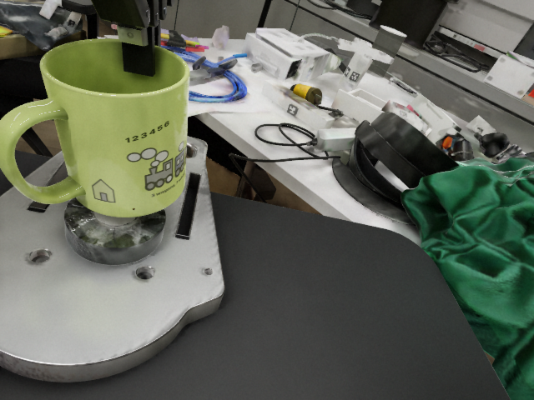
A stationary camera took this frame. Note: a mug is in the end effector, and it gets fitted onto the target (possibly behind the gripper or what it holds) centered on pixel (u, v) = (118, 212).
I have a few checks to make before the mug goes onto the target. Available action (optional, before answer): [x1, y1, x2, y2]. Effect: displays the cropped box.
[0, 0, 320, 320]
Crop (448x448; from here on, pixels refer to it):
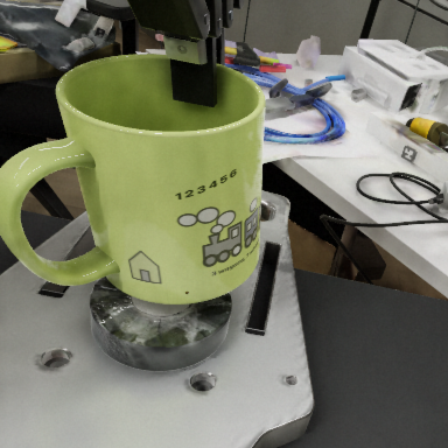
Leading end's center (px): (183, 254)
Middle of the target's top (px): (165, 297)
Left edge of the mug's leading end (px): (102, 254)
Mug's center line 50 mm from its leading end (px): (176, 177)
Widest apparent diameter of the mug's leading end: 157 px
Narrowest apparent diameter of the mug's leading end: 94 px
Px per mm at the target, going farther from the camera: 1.3
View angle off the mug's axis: 50°
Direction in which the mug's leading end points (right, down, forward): [-0.17, 0.74, 0.65]
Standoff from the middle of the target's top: 10.5 mm
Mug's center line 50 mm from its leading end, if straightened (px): (190, 177)
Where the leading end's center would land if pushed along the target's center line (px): (182, 268)
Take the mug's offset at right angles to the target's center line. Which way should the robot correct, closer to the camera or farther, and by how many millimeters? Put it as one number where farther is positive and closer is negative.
-25.8 mm
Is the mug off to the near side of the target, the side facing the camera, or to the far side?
far
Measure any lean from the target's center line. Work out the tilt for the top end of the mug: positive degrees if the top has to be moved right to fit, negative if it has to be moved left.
+8°
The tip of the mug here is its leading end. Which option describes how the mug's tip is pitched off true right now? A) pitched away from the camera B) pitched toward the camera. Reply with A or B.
A
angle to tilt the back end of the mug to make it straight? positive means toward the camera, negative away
-2°
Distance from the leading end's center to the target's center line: 26.8 mm
